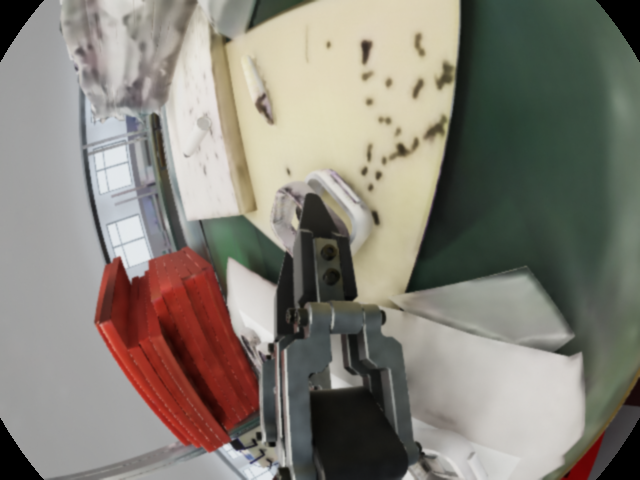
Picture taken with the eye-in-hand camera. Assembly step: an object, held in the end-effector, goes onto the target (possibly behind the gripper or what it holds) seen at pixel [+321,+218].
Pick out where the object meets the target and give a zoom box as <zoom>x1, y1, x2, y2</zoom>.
<zoom>200, 120, 400, 320</zoom>
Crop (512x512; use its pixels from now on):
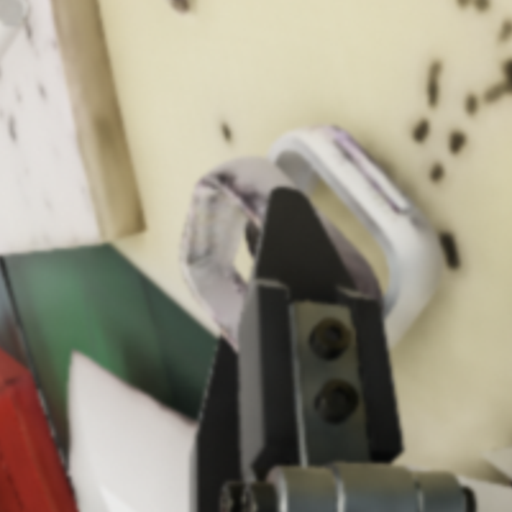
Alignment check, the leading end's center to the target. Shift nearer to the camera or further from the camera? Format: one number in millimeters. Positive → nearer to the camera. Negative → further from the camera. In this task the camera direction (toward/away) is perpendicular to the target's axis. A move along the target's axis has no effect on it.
4
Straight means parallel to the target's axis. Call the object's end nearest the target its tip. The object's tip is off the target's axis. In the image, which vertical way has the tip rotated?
Up
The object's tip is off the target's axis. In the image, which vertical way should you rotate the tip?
Down
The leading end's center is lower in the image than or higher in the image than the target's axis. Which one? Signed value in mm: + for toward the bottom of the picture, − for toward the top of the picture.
3
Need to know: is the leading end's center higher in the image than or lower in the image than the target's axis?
Lower
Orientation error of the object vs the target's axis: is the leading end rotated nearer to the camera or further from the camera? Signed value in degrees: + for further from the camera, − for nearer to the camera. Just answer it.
2
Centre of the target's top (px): [312, 252]
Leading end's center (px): [288, 272]
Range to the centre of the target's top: 14.3 cm
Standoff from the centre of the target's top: 5 mm
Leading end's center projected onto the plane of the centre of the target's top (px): [304, 266]
